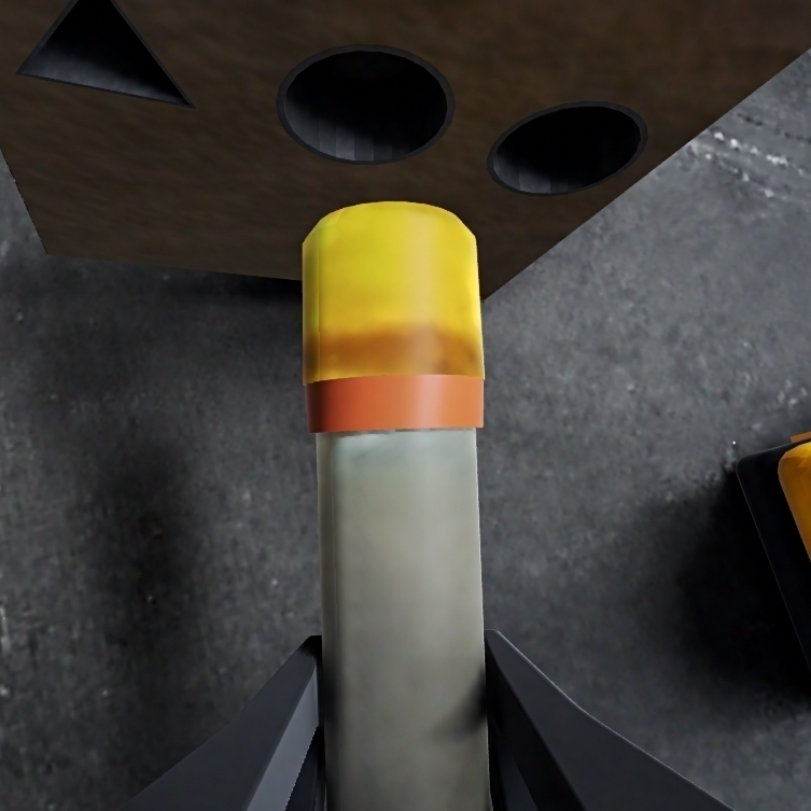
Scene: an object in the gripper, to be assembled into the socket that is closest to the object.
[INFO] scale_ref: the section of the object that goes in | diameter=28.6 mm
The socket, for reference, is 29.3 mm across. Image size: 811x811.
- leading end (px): (389, 229)
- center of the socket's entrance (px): (366, 113)
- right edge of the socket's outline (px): (447, 111)
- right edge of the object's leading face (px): (467, 227)
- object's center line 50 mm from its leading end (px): (399, 536)
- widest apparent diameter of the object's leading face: 159 px
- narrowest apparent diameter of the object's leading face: 55 px
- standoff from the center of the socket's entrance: 26.5 mm
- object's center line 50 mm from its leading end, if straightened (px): (401, 540)
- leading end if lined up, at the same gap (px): (371, 248)
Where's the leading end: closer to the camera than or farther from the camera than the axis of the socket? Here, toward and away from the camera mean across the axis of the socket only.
closer
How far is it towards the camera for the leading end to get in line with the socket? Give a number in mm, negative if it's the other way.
-6.5
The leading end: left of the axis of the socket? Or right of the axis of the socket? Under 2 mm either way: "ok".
right
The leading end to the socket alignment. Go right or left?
left
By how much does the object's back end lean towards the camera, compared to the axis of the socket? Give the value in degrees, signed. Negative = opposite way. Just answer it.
-8
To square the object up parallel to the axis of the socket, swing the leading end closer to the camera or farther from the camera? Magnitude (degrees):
farther, 8 degrees
